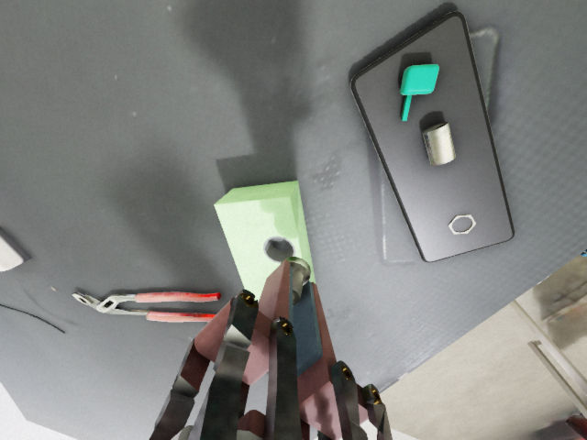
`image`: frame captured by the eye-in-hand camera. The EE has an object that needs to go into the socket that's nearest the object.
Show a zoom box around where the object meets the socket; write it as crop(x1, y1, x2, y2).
crop(240, 180, 360, 300)
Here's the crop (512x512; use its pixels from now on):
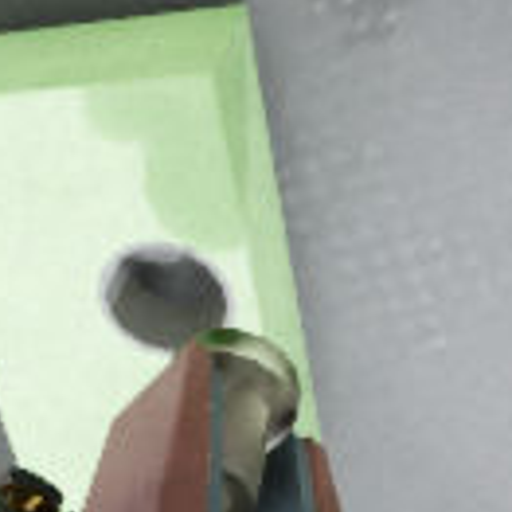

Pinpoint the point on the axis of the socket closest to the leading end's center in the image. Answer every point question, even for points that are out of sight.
(130, 392)

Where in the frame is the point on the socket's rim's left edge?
(105, 281)

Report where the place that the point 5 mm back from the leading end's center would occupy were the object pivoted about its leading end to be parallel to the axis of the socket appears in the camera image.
(229, 401)

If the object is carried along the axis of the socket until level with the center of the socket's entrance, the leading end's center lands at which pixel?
(257, 289)

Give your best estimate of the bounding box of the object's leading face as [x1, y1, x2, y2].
[170, 328, 300, 433]

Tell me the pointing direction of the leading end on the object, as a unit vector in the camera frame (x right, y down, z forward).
[0.19, -0.46, 0.87]

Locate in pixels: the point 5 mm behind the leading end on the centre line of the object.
(229, 401)

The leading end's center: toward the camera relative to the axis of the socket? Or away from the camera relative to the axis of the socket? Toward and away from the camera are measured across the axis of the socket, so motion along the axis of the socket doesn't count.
toward

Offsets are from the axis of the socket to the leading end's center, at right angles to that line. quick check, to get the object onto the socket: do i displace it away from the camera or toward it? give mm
away from the camera, 10.0 mm

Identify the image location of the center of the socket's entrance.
(165, 300)

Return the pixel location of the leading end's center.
(234, 382)
